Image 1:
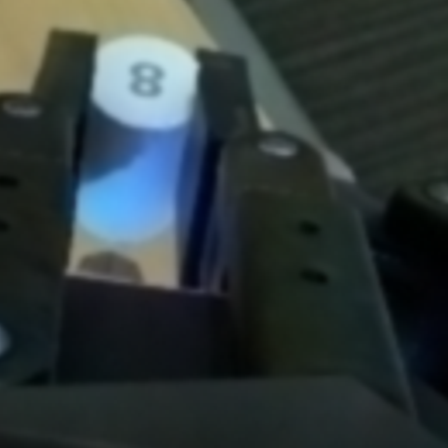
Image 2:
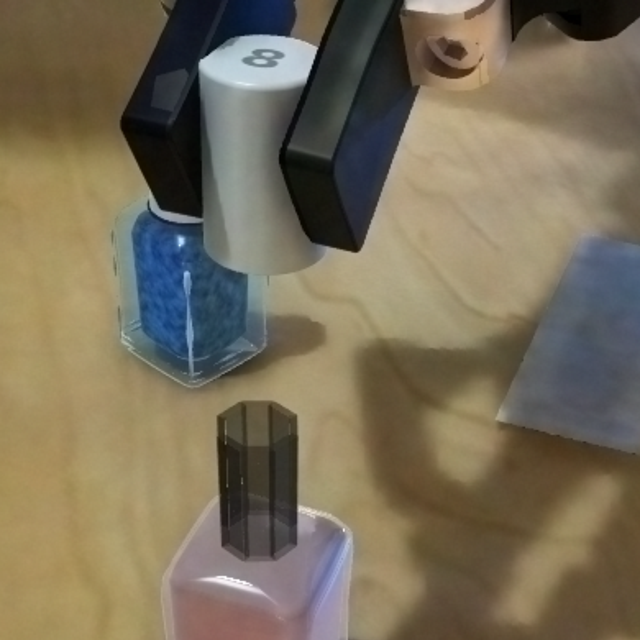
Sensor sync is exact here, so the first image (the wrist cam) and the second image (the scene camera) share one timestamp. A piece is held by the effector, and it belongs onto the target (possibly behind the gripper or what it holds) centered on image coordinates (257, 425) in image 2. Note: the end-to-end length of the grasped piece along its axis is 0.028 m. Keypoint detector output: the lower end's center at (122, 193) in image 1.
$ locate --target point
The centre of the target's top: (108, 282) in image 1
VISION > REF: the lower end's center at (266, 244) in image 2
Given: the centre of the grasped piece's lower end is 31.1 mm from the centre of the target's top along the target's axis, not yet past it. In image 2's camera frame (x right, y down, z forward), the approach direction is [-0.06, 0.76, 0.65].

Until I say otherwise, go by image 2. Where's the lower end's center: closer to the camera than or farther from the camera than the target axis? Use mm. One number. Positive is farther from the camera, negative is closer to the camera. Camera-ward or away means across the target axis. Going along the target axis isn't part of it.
2.6
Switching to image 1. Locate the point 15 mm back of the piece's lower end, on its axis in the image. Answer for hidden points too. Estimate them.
(134, 135)
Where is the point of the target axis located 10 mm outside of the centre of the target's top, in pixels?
(113, 251)
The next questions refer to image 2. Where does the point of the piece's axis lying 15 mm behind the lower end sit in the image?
(265, 147)
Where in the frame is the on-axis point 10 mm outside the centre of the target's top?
(256, 373)
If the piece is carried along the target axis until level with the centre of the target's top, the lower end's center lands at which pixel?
(267, 415)
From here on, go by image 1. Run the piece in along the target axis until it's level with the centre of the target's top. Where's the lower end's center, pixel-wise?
(104, 296)
